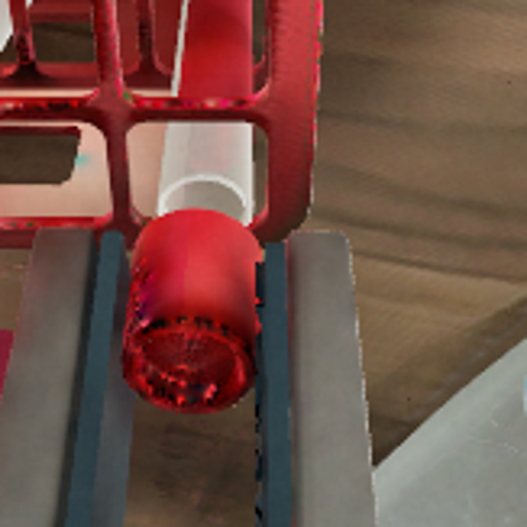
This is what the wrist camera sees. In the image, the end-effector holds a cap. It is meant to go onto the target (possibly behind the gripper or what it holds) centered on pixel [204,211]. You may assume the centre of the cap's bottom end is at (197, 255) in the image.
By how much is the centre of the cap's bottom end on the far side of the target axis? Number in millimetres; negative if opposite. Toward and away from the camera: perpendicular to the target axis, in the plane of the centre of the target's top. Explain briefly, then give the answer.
Leading end at (197, 255), target at (204, 211)
Gap along the axis ≈ 4.9 mm
Pushed straight on, it lands at (199, 225)
Its miss has a component of 14.0 px away from the camera
Scale that way ≈ 6.32 px/mm
Offset = 14.0 / 6.32 = 2.2 mm
Final answer: +2.2
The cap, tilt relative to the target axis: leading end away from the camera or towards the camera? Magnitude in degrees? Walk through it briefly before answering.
Leading end at (197, 255)
10 mm back along its center line: (192, 322)
If it were straight, that would be at (193, 324)
The difference has a component of 1.6 px towards the camera
At about 6.49 px/mm, that's 1.6 / 6.49 = 0.2 mm
Its back end leans asin(0.2 / 10) = 1° that way, so its leading end points away from the camera
Final answer: Away, 1°
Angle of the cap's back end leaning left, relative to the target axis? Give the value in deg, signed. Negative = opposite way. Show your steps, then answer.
Leading end at (197, 255)
10 mm back along its center line: (192, 322)
If it were straight, that would be at (193, 324)
The difference has a component of 1.5 px left
At about 9.6 px/mm, that's 1.5 / 9.6 = 0.2 mm
Its back end leans asin(0.2 / 10) = 1° that way, so its leading end points right
Final answer: +1
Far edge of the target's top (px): (202, 246)
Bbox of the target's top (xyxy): [156, 173, 253, 247]
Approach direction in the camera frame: [0.07, -0.55, 0.83]
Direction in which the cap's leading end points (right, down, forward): [0.08, -0.53, 0.85]
